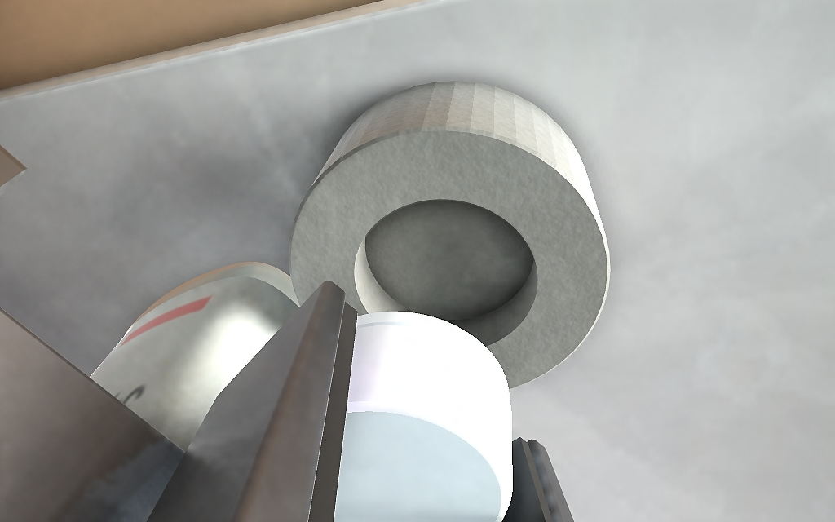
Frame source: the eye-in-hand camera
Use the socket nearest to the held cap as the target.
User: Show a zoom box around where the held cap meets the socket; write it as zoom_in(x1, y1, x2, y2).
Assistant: zoom_in(220, 2, 740, 522)
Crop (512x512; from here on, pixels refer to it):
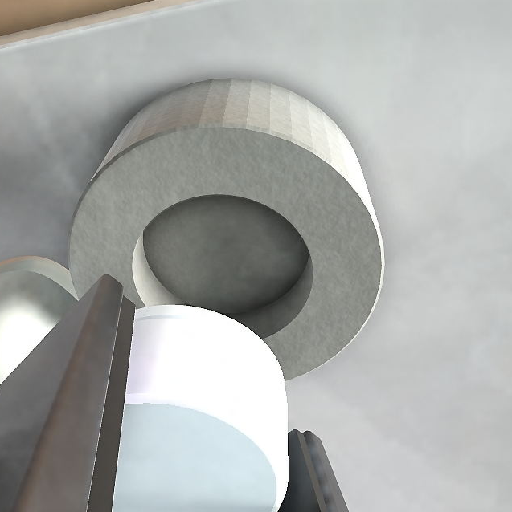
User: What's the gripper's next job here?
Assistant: Shift the held cap 4 mm right and 6 mm closer to the camera. Then guide it straight in.
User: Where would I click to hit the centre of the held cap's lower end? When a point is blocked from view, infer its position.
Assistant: [181, 387]
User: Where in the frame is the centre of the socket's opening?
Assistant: [221, 275]
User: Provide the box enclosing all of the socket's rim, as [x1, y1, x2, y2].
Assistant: [132, 195, 312, 345]
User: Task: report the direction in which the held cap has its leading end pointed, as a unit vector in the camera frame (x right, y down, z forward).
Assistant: [0.11, -0.52, 0.85]
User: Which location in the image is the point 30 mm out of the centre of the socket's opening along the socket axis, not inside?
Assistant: [207, 372]
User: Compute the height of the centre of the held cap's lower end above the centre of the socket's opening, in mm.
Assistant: 28 mm
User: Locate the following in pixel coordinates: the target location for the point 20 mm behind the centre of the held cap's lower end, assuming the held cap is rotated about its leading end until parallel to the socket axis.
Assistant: [163, 481]
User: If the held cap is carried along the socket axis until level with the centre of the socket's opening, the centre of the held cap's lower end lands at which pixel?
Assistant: [198, 295]
